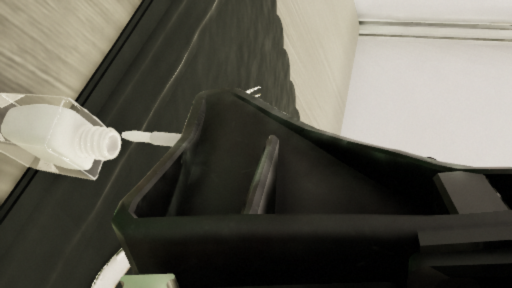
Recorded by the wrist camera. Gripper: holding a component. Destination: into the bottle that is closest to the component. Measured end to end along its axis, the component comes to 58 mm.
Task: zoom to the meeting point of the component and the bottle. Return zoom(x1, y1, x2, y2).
zoom(60, 80, 180, 200)
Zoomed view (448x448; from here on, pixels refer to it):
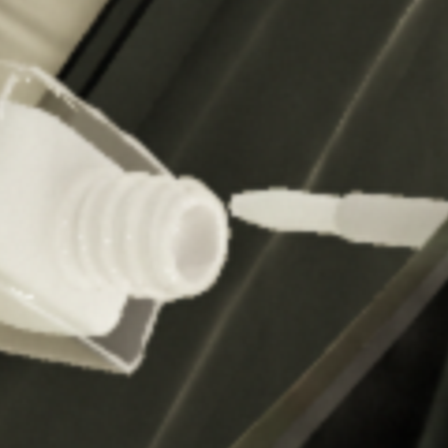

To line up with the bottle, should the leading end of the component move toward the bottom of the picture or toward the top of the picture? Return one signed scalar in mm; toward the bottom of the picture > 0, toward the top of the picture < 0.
3.9

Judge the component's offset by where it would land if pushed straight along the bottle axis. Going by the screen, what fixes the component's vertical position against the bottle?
Bring it lower

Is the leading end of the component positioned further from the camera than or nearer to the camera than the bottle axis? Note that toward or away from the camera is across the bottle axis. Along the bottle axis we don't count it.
Nearer

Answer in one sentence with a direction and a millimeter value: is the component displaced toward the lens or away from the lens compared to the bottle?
It is displaced 2.0 mm toward the lens.

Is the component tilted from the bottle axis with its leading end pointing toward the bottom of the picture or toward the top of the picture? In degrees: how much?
Down, 1.0°
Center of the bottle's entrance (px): x=198, y=242
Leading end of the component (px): x=237, y=205
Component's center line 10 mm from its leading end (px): x=330, y=214
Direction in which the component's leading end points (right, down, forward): [-0.93, -0.09, 0.35]
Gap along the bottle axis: 5.2 mm
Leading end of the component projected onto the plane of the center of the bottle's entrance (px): x=190, y=199
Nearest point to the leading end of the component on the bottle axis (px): x=244, y=248
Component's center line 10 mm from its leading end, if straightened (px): x=330, y=216
